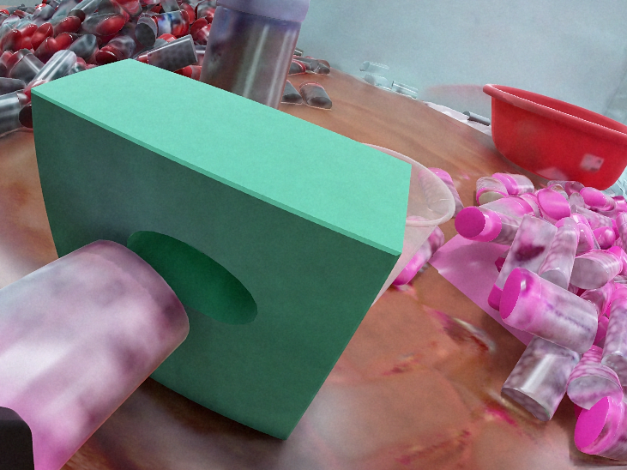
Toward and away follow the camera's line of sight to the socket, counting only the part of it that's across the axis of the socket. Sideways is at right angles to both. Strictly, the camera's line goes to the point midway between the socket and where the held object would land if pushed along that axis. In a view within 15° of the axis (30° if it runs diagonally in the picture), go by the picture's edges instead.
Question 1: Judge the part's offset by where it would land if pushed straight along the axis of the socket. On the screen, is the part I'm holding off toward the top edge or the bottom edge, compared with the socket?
top
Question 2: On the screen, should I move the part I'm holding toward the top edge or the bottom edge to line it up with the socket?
bottom
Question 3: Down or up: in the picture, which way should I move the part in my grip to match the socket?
down
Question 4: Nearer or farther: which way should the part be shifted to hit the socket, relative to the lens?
Nearer
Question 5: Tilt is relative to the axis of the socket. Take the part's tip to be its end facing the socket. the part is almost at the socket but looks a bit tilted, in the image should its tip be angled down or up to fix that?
its tip should be angled up.
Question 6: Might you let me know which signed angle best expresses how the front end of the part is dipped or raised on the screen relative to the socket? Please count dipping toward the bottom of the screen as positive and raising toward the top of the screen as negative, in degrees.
+11°
